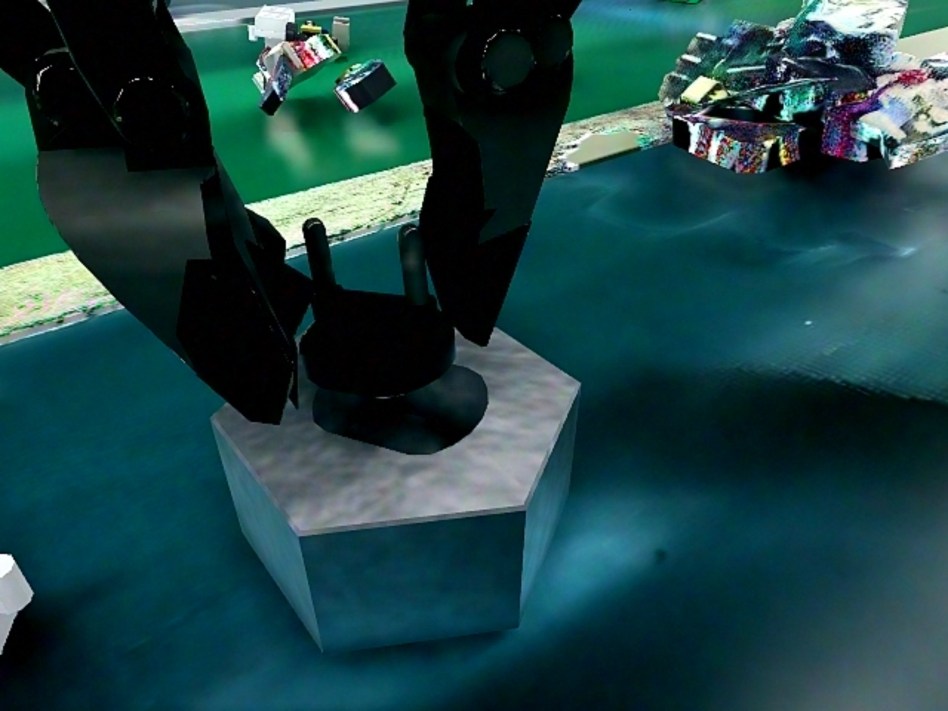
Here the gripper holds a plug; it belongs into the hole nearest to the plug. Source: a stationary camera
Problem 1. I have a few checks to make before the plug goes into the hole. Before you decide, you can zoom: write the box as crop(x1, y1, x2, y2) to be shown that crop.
crop(220, 140, 580, 500)
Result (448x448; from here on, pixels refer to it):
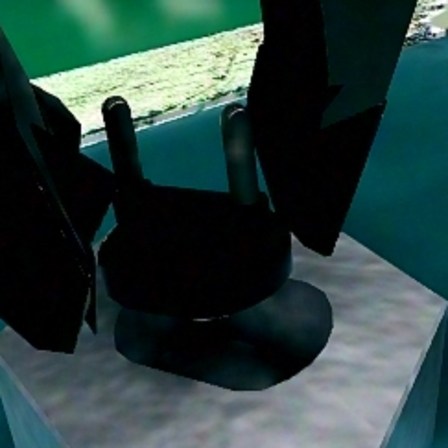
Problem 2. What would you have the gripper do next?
Swing the plug's back end 3.4° right and 5.8° to the near side, pivoting on its lower end. Move the plug 3.2 mm right and 3.6 mm to the near side. Then slide it straight in.
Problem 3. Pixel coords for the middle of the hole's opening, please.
(224, 319)
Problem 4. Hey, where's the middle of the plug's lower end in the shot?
(200, 275)
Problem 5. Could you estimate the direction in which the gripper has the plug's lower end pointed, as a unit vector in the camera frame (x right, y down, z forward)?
[0.07, 0.86, 0.50]
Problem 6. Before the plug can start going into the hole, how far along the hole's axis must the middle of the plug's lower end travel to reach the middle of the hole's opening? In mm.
6.3 mm
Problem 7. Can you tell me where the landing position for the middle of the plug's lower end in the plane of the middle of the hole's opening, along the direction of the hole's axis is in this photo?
(203, 307)
